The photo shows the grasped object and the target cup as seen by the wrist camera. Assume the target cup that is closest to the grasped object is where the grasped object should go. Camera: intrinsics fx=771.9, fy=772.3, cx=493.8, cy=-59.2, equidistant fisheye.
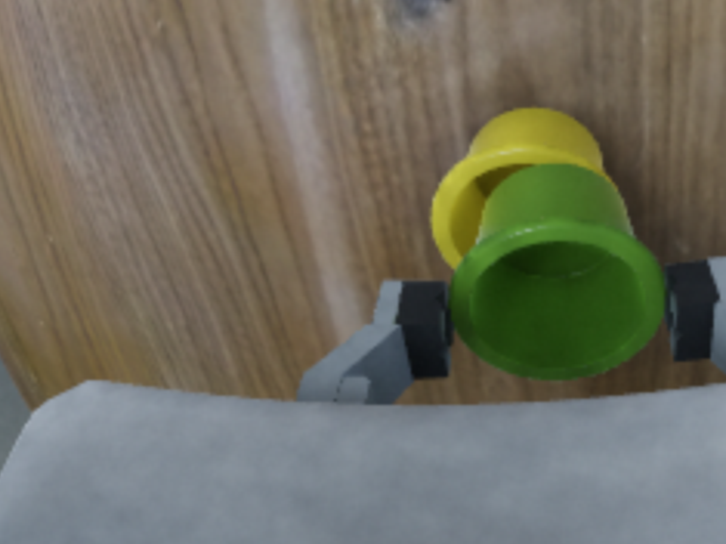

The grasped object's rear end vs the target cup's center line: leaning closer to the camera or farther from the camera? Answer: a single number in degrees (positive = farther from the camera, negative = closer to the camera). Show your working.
Leading end at (554, 222)
30 mm back along its center line: (557, 293)
If it were straight, that would be at (549, 294)
The difference has a component of 1.2 px closer to the camera
At about 3.06 px/mm, that's 1.2 / 3.06 = 0.4 mm
Its rear end leans asin(0.4 / 30) = 1° that way, so its leading end points farther from the camera
Final answer: -1
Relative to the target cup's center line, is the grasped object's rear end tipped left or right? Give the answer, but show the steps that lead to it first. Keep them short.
Leading end at (554, 222)
30 mm back along its center line: (557, 293)
If it were straight, that would be at (549, 294)
The difference has a component of 7.6 px right
At about 4.2 px/mm, that's 7.6 / 4.2 = 1.8 mm
Its rear end leans asin(1.8 / 30) = 3° that way, so its leading end points left
Final answer: Right
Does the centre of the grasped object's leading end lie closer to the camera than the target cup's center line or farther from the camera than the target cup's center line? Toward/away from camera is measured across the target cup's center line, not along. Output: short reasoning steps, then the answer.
Leading end at (554, 222), target cup at (527, 230)
Gap along the axis ≈ 4.0 mm
Pushed straight in, it lands at (555, 214)
Its miss has a component of 18.9 px closer to the camera
Scale that way ≈ 2.86 px/mm
Offset = 18.9 / 2.86 = 6.6 mm
Final answer: Closer
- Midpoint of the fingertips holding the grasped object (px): (556, 291)
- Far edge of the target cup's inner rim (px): (522, 289)
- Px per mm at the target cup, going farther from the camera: 2.8
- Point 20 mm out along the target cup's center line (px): (522, 275)
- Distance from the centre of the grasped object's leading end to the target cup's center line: 9.8 mm
